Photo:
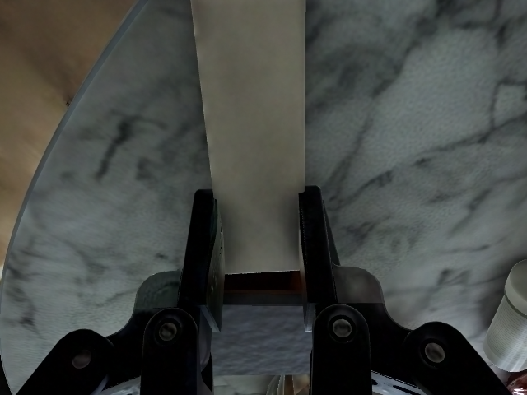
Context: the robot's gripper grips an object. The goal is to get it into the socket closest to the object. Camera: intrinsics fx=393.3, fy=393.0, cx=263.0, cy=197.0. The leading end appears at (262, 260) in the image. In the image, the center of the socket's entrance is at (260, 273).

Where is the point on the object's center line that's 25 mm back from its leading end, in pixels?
(259, 195)
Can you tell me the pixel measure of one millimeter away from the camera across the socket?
2.3
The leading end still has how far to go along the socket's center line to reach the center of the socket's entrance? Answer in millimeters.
10 mm
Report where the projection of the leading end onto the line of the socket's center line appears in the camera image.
(263, 256)
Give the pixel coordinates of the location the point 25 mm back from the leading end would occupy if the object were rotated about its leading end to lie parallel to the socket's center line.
(272, 207)
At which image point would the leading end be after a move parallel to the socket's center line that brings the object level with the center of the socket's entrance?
(259, 278)
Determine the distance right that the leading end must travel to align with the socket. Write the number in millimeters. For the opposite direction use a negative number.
0
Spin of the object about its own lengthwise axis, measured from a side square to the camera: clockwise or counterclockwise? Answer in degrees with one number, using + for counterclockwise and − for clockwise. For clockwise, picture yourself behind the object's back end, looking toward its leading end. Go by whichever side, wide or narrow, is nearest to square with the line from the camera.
-0.1
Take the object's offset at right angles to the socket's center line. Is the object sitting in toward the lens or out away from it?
in
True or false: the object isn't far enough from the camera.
True
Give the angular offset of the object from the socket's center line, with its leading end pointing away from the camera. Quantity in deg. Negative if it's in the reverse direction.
-13.0
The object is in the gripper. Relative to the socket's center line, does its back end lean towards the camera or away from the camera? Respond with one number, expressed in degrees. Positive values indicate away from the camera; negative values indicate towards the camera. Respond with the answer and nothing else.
13.0
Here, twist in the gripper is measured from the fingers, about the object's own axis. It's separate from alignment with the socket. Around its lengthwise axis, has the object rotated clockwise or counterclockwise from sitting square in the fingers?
counterclockwise
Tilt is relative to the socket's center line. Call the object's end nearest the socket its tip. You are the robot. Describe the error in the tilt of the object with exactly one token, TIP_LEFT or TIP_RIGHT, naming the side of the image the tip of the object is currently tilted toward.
TIP_RIGHT
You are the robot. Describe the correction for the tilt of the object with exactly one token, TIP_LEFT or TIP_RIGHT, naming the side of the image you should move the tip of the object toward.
TIP_LEFT
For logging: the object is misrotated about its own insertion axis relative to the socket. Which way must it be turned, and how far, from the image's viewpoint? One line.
counterclockwise 2.1 degrees
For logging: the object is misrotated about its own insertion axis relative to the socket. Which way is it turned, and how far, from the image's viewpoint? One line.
clockwise 2.1 degrees
